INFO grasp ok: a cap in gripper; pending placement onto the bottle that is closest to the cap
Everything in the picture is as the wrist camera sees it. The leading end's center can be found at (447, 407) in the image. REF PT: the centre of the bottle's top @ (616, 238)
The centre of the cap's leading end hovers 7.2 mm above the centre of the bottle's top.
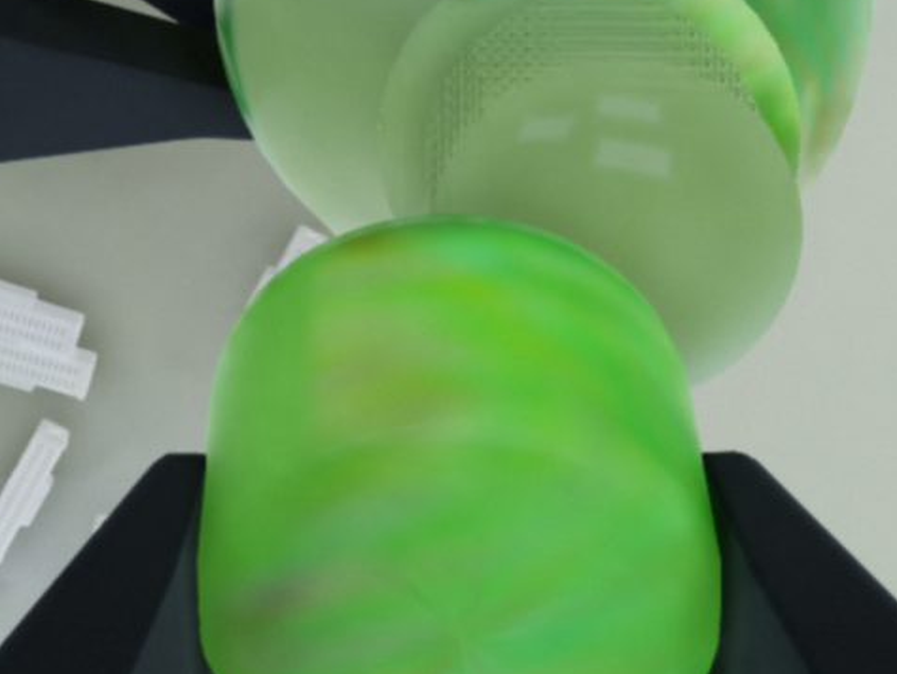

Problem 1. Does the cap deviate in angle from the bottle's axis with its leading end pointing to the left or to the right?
Right
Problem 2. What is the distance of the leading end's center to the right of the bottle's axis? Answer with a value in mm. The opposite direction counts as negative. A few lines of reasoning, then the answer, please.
Leading end at (447, 407), bottle at (616, 238)
Gap along the axis ≈ 7.2 mm
Pushed straight on, it lands at (444, 355)
Its miss has a component of 188.8 px to the left
Scale that way ≈ 15.17 px/mm
Offset = 188.8 / 15.17 = 12.4 mm
=> -12.4
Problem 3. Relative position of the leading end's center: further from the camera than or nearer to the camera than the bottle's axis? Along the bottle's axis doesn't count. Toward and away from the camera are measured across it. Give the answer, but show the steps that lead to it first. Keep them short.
Leading end at (447, 407), bottle at (616, 238)
Gap along the axis ≈ 7.2 mm
Pushed straight on, it lands at (444, 355)
Its miss has a component of 91.3 px further from the camera
Scale that way ≈ 13.86 px/mm
Offset = 91.3 / 13.86 = 6.6 mm
=> Further
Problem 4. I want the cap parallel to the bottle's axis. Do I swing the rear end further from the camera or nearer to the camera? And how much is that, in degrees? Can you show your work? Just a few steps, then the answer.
Leading end at (447, 407)
10 mm back along its center line: (452, 517)
If it were straight, that would be at (452, 489)
The difference has a component of 30.2 px further from the camera
At about 15.22 px/mm, that's 30.2 / 15.22 = 2.0 mm
Its rear end leans asin(2.0 / 10) = 12° that way, so its leading end points nearer to the camera
=> Nearer, 12°
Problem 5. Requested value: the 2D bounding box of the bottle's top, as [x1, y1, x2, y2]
[431, 62, 802, 404]
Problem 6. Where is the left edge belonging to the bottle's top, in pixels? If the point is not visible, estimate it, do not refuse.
(431, 265)
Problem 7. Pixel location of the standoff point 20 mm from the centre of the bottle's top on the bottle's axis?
(657, 381)
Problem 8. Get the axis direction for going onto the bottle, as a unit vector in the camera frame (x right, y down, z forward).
[0.06, -0.28, 0.96]
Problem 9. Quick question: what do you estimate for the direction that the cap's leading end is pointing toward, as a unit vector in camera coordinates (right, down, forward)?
[0.05, -0.46, 0.88]
